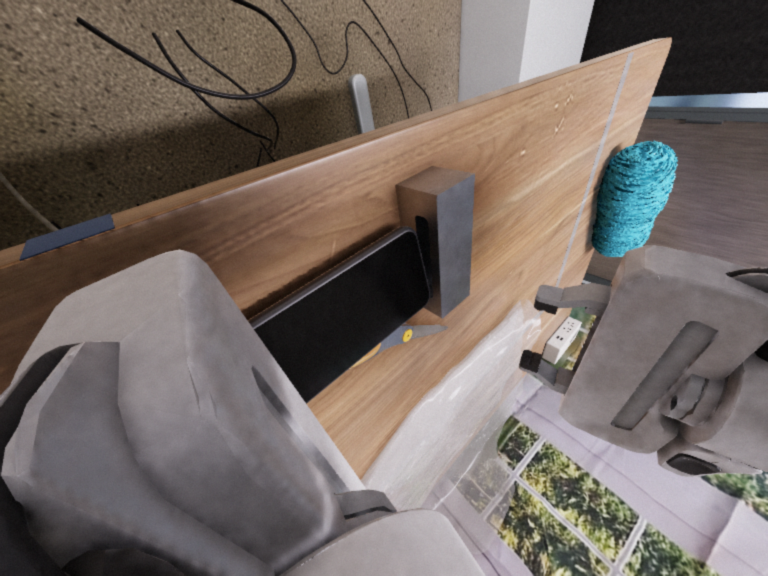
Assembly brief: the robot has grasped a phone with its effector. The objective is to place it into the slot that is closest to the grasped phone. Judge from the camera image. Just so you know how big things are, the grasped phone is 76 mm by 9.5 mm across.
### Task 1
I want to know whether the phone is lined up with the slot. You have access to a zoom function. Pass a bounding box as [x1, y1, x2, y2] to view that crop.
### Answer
[240, 170, 460, 390]
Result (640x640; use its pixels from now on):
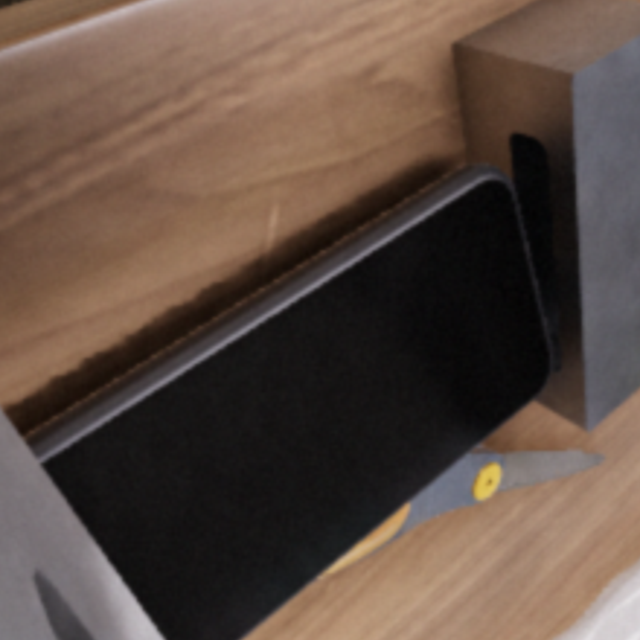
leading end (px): (527, 271)
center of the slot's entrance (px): (537, 264)
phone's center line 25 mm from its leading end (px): (464, 317)
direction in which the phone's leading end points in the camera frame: [0.74, -0.53, 0.42]
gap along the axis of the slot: 1.9 mm
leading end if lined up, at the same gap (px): (533, 267)
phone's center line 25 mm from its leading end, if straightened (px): (464, 316)
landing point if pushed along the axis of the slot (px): (532, 268)
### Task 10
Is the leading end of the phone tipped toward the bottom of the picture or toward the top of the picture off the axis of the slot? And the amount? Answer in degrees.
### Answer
0.3° up
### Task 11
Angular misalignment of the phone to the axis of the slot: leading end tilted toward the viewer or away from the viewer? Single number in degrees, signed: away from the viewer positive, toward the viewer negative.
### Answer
-0.9
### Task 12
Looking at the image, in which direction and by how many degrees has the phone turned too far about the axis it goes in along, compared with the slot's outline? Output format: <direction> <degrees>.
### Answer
counterclockwise 9.0
